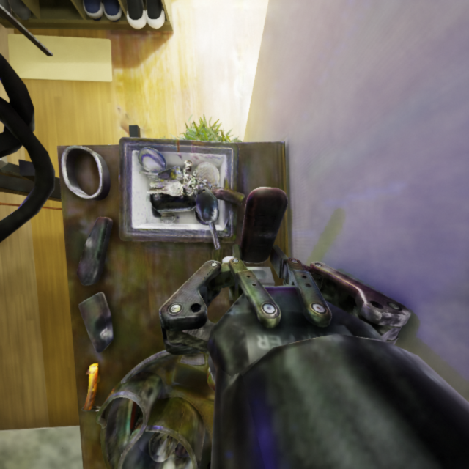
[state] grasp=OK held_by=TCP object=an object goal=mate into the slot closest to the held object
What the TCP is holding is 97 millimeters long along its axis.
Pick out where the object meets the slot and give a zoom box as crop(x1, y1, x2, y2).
crop(190, 170, 340, 320)
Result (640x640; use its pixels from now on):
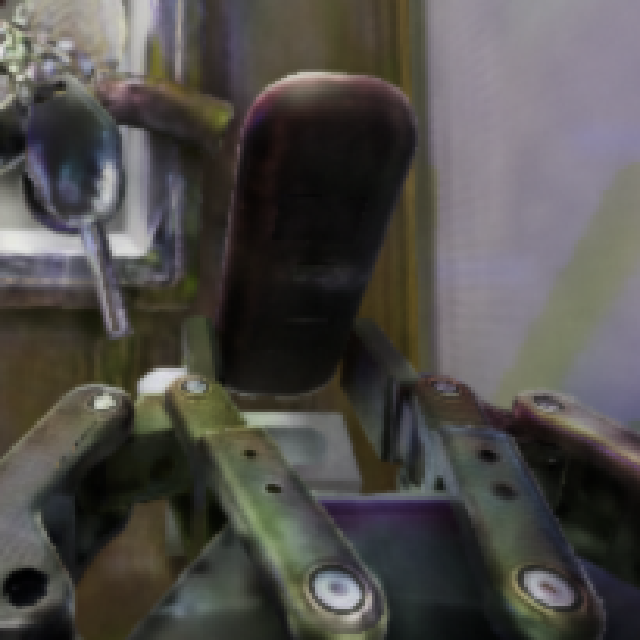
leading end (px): (268, 386)
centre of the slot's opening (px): (267, 444)
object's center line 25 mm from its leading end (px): (282, 330)
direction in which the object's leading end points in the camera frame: [-0.06, 0.73, 0.68]
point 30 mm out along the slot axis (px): (280, 374)
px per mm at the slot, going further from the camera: 2.5
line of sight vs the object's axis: 38°
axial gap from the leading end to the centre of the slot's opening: 21 mm
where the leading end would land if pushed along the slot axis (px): (260, 434)
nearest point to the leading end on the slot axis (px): (276, 396)

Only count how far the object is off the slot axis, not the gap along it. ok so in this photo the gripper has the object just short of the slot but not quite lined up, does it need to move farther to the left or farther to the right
farther to the right

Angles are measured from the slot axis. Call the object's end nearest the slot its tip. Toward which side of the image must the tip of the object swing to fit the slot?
Right

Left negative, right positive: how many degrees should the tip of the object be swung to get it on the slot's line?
2°

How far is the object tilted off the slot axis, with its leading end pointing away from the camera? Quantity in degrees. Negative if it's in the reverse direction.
8
